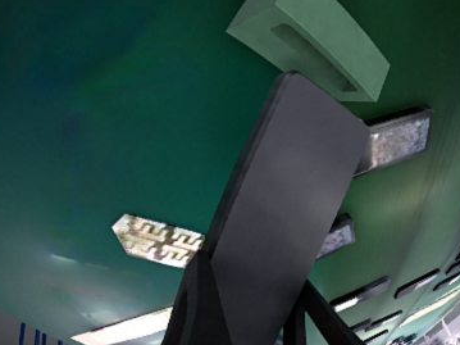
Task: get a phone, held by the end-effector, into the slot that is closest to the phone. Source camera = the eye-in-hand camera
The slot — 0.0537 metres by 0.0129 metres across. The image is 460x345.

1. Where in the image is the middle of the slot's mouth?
x=317, y=60
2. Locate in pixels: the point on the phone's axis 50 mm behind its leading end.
x=287, y=199
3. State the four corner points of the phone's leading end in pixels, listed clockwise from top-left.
x=281, y=71, x=295, y=66, x=373, y=128, x=357, y=127
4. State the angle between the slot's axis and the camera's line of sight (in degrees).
59 degrees
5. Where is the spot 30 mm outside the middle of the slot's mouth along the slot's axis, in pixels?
x=293, y=111
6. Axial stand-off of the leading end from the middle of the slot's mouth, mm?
17.7 mm
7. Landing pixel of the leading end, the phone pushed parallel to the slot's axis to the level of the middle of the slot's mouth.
x=343, y=70
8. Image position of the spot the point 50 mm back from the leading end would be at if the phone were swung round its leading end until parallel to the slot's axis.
x=287, y=199
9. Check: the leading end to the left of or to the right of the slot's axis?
Right
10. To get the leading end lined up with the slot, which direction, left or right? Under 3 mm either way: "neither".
Left
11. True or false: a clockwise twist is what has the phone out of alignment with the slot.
False
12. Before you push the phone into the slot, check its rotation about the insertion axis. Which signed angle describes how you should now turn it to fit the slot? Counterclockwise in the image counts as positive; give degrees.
-8°
